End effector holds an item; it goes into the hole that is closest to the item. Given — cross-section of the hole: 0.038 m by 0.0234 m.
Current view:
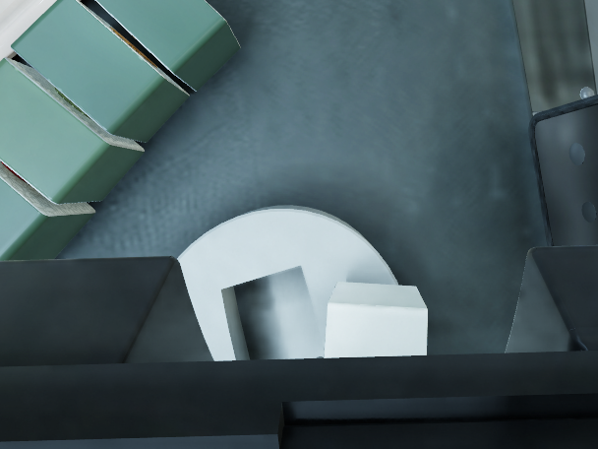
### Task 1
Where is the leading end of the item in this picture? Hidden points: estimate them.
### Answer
(373, 356)

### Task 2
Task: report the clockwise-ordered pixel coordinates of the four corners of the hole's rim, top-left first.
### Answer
(219, 289), (302, 264), (338, 405), (253, 434)

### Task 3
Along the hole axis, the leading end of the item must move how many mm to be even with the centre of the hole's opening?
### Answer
Hard to tell from nearly end-on: about 0 to 16 mm. A side view would settle it.

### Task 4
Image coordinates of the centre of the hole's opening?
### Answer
(278, 347)

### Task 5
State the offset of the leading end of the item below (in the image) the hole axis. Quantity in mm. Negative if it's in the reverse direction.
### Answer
1

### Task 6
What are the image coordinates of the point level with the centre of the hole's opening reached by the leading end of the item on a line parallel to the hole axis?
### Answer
(370, 348)

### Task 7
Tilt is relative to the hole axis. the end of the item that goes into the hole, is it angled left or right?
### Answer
right

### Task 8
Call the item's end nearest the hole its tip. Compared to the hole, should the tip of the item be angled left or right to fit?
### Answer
Left.

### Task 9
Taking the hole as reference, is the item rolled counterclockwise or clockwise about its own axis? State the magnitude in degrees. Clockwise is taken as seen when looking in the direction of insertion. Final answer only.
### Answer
Clockwise, 19.0 degrees

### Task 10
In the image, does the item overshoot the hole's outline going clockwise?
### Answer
Yes.

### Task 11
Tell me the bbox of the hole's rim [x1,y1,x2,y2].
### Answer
[219, 264, 338, 434]
